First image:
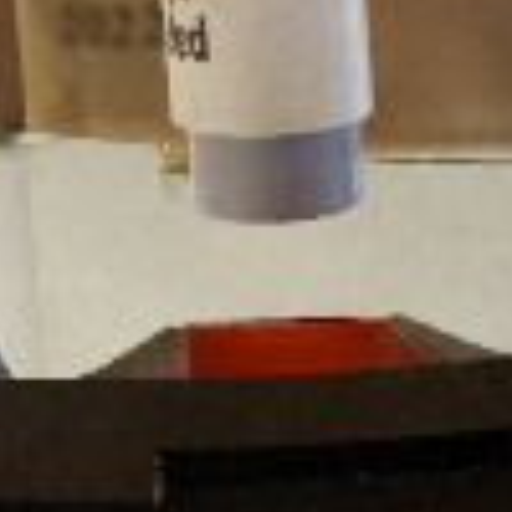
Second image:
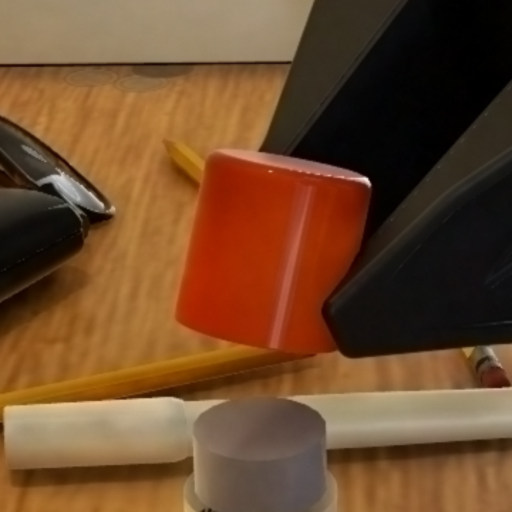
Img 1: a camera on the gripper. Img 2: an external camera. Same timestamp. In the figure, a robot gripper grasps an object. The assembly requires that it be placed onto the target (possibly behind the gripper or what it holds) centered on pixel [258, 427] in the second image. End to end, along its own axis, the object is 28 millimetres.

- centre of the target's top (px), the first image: (278, 199)
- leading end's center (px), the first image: (284, 321)
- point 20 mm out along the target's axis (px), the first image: (286, 340)
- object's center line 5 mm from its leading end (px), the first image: (285, 358)
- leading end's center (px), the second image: (256, 332)
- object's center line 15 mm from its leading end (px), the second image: (273, 240)
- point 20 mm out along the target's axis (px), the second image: (256, 316)
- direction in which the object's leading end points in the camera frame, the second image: [-0.17, 0.97, 0.17]
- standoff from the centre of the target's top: 17.1 mm
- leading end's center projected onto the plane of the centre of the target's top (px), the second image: (258, 427)
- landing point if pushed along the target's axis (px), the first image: (277, 199)
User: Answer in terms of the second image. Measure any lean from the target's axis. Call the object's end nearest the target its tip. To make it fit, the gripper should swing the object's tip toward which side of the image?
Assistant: Right
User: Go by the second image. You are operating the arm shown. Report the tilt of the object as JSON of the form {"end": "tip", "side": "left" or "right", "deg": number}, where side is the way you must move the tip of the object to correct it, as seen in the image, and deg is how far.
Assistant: {"end": "tip", "side": "right", "deg": 12}
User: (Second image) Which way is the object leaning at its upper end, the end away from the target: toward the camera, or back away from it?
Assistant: Back away from it
